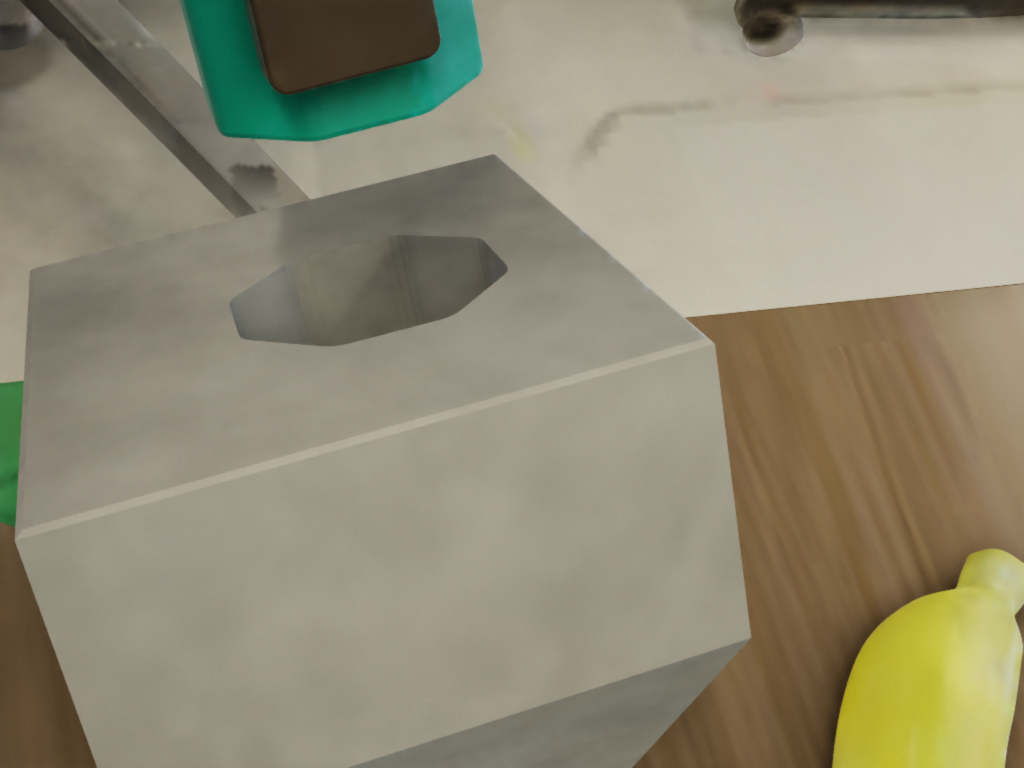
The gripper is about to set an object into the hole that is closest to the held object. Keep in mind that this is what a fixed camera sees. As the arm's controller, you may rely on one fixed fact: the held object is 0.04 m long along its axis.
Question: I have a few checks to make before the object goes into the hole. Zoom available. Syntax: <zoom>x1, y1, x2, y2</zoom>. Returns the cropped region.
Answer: <zoom>130, 0, 700, 570</zoom>
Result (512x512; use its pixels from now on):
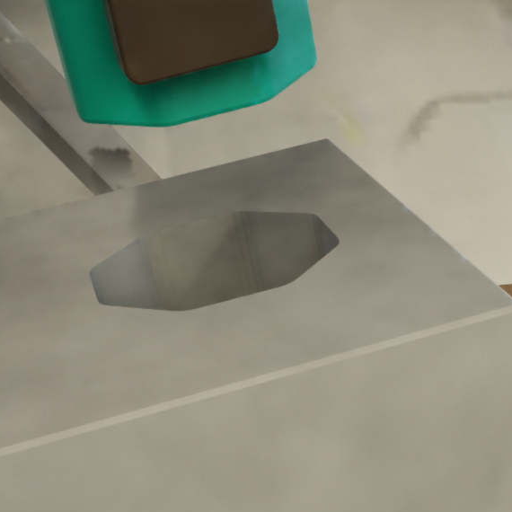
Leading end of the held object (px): [192, 80]
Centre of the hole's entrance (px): [212, 256]
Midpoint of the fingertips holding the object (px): [171, 31]
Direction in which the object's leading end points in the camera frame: [0.16, 0.85, 0.50]
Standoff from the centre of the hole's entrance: 28.7 mm
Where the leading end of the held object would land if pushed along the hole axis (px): [230, 251]
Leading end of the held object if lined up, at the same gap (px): [173, 85]
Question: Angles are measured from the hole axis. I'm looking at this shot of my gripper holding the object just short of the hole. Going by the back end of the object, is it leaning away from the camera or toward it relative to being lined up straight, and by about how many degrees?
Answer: Toward the camera, 5°
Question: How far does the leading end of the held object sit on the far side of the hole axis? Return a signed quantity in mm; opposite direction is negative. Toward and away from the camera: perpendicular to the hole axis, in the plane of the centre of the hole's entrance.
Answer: 0.7
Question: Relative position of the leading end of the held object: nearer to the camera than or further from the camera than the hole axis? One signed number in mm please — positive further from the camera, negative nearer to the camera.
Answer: 0.7
